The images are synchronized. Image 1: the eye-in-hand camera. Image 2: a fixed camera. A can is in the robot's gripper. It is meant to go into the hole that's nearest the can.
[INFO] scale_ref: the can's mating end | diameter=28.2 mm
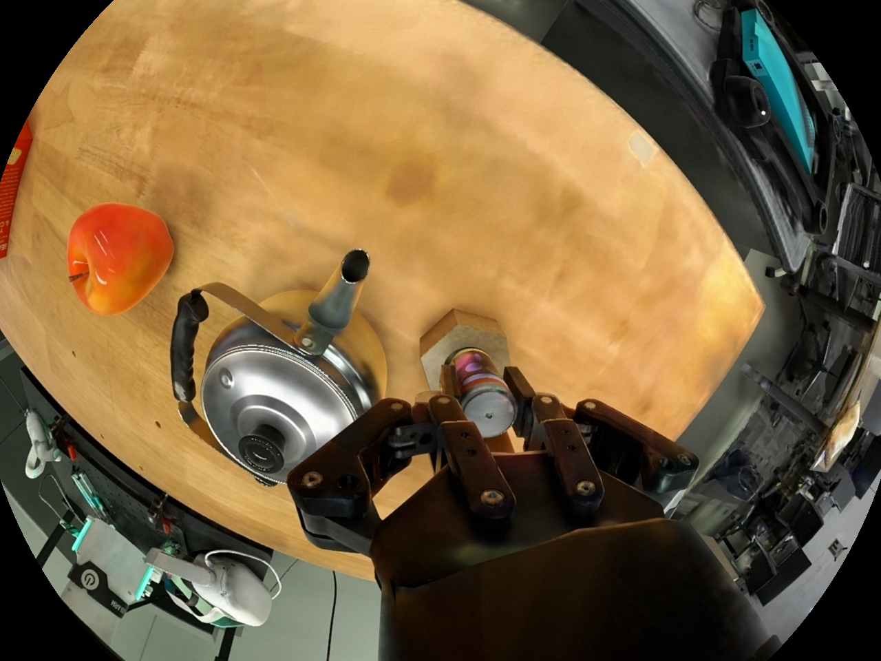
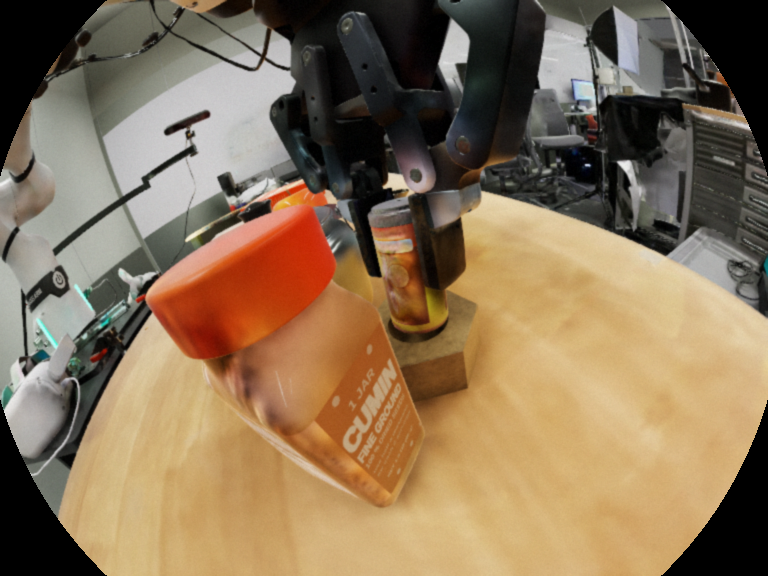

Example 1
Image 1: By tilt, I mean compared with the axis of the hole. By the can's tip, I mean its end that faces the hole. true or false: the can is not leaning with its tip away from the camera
false
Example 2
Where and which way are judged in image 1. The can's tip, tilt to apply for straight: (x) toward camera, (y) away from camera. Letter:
x
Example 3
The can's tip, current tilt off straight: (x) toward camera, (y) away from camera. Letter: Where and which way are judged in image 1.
y
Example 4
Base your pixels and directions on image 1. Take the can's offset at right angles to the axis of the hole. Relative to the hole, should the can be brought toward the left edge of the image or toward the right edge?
It should be brought toward the left edge.
